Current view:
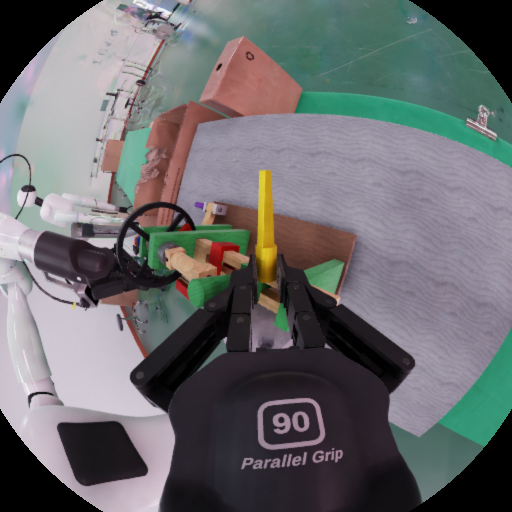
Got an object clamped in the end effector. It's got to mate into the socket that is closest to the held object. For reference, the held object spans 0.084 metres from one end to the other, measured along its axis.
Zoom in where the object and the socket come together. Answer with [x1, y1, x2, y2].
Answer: [160, 210, 350, 400]
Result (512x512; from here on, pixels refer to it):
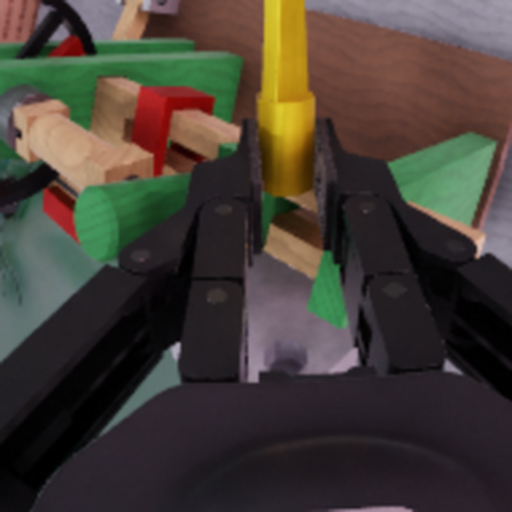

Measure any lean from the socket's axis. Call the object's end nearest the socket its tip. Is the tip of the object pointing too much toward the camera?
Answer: Yes
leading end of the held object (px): [285, 185]
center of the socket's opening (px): [285, 357]
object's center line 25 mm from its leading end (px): [285, 105]
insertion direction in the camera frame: [0.03, 0.87, 0.49]
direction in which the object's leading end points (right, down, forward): [0.02, 0.95, 0.32]
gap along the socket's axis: 81 mm
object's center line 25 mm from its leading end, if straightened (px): [285, 111]
